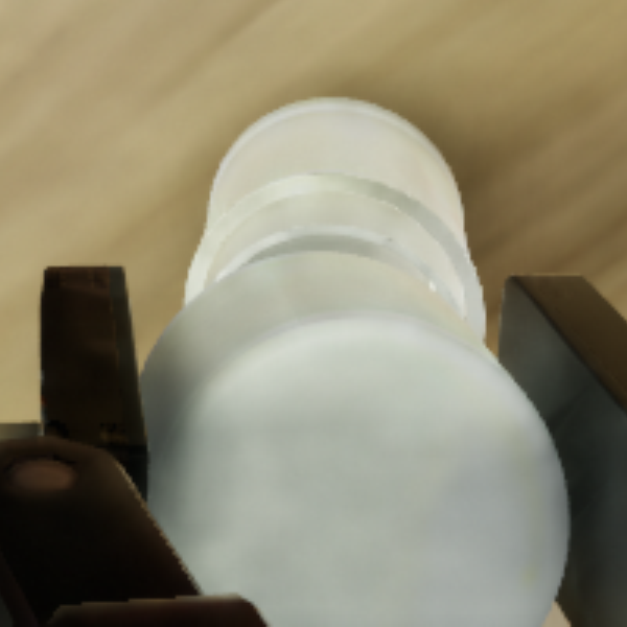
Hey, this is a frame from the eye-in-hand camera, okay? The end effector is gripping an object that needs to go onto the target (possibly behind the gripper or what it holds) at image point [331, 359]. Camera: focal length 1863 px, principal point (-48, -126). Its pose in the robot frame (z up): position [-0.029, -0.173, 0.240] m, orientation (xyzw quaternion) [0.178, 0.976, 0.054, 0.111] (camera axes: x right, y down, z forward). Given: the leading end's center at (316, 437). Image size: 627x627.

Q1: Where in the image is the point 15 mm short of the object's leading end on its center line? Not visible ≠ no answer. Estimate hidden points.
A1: (351, 505)
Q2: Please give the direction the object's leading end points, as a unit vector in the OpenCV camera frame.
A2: [0.01, -0.05, 1.00]
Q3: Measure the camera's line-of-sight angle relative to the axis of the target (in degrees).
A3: 23
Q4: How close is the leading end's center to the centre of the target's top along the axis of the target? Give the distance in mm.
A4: 37.4 mm
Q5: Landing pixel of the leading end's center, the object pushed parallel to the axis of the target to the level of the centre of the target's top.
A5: (318, 282)
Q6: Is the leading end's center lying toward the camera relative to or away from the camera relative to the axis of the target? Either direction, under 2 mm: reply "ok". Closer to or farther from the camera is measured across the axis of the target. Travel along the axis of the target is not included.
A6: toward
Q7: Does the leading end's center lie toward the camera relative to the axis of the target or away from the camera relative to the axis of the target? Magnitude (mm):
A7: 8.5 mm toward
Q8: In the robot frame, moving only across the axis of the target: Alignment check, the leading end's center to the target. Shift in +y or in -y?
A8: +y
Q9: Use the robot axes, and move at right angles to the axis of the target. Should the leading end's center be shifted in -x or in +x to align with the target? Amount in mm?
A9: 1.6 mm +x
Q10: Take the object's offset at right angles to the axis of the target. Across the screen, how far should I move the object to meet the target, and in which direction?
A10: 1.4 mm to the right
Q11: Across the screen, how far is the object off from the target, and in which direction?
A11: 1.4 mm to the left
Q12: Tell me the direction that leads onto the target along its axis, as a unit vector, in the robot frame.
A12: [0.00, 0.00, -1.00]
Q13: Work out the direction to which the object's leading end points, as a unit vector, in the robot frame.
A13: [0.21, 0.02, -0.98]
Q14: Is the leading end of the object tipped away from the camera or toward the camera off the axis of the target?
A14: away
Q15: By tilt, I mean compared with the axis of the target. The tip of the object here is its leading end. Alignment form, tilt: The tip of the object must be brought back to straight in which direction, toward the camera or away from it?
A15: The tip must be brought back 5° toward the camera.
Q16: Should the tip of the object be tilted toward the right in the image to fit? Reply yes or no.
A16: yes
